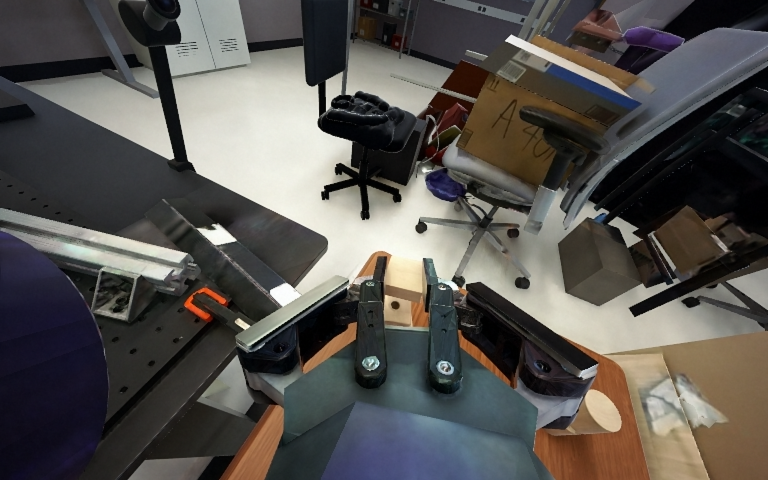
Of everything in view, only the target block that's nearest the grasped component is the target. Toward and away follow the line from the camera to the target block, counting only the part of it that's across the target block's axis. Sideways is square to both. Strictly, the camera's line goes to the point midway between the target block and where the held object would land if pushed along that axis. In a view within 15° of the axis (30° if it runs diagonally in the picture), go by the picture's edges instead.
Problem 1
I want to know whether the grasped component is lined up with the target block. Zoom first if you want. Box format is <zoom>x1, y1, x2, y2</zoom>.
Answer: <zoom>340, 230, 450, 340</zoom>
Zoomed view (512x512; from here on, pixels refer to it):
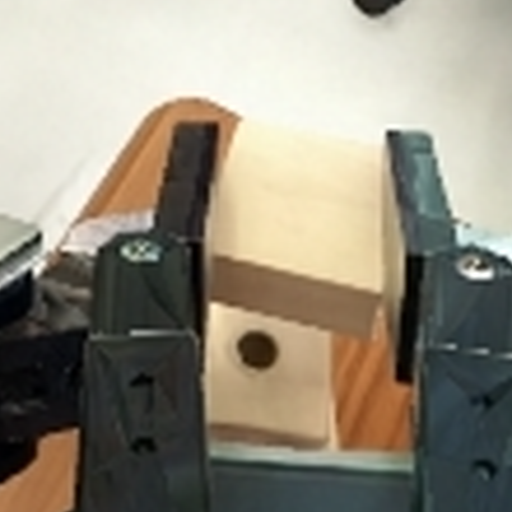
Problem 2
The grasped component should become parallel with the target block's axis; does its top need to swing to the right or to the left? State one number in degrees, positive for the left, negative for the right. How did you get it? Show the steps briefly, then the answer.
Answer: Bottom at (302, 250)
10 mm back along its center line: (304, 214)
If it were straight, that would be at (316, 218)
The difference has a component of 12.3 px to the left
At about 6.16 px/mm, that's 12.3 / 6.16 = 2.0 mm
Its top leans asin(2.0 / 10) = 12° that way, so its bottom points to the right
Answer: -12
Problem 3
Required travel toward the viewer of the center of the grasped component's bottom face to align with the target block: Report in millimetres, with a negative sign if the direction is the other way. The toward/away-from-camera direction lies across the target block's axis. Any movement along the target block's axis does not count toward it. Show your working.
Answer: Bottom at (302, 250), target block at (258, 350)
Gap along the axis ≈ 34.8 mm
Pushed straight on, it lands at (260, 343)
Its miss has a component of 7.0 px away from the viewer
Scale that way ≈ 4.63 px/mm
Offset = 7.0 / 4.63 = 1.5 mm
Answer: 1.5
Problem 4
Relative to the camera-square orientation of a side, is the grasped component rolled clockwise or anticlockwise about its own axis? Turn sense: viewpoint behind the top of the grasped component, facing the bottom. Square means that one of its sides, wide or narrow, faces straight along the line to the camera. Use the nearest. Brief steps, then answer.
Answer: Across its bottom, its midline runs from (218, 230) to (389, 270)
Square to the camera, that would run from (215, 242) to (390, 258)
So it's rolled about 9° clockwise
Answer: clockwise
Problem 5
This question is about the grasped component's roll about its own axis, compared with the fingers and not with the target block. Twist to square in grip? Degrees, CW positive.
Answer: -12°
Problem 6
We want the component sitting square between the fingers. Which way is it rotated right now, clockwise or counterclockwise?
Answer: Right now it's rotated clockwise, by 12°.
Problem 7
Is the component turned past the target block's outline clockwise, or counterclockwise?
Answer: clockwise
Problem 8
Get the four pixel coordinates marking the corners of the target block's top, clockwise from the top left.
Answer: (190, 268), (333, 291), (333, 439), (175, 415)
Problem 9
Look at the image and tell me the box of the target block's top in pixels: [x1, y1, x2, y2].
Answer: [175, 268, 333, 439]
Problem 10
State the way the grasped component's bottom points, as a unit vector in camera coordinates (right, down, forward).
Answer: [0.02, 0.72, 0.70]
